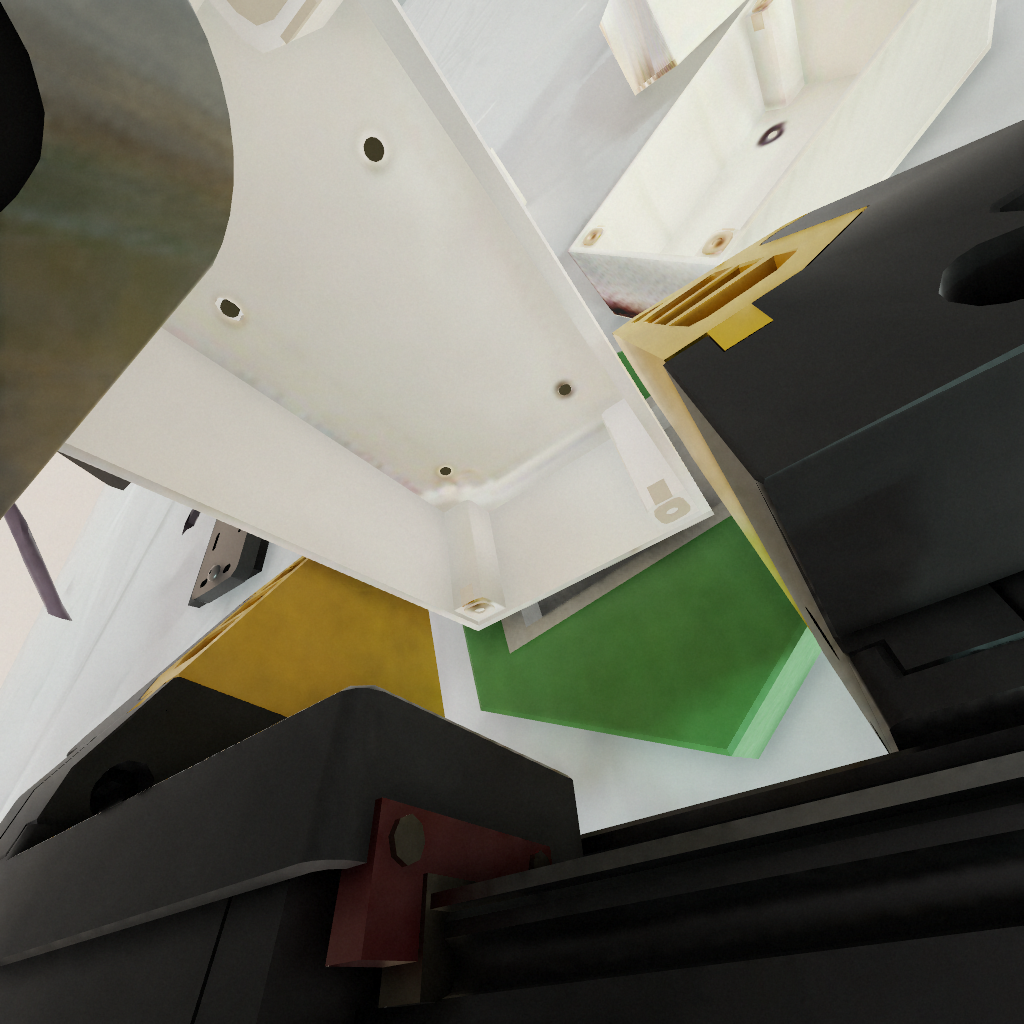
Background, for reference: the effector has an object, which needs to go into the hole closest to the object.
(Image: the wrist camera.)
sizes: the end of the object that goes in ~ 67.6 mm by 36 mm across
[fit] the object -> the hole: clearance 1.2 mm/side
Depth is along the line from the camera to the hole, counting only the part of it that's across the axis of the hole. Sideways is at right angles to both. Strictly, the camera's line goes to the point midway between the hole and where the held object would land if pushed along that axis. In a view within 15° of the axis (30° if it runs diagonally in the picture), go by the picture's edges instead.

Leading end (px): (565, 522)
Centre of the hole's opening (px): (600, 509)
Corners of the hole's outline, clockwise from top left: (495, 527), (673, 391), (752, 482), (526, 627)
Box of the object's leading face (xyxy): [462, 411, 714, 631]
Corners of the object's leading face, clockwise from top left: (462, 528), (654, 411), (714, 514), (478, 631)
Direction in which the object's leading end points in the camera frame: [0.57, 0.42, 0.70]
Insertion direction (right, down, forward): [0.62, 0.39, 0.68]
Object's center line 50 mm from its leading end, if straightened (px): (429, 427)
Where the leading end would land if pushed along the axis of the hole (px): (584, 535)
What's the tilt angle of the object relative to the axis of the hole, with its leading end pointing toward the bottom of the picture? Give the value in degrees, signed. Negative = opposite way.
2.9
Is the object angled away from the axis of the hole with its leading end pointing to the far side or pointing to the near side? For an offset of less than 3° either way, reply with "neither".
neither
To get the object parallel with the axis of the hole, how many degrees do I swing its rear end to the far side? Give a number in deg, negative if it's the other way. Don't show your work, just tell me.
1.3
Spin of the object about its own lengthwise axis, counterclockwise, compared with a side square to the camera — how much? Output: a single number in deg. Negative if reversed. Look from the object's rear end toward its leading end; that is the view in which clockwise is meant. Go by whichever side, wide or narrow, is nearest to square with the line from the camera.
-26.5
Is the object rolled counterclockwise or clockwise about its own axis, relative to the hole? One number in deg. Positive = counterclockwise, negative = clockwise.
-5.5
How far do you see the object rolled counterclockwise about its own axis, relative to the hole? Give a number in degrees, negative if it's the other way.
-5.5
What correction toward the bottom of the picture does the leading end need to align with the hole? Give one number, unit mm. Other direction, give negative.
-8.8
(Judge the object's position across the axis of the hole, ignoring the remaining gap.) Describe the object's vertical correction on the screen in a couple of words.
Move it up
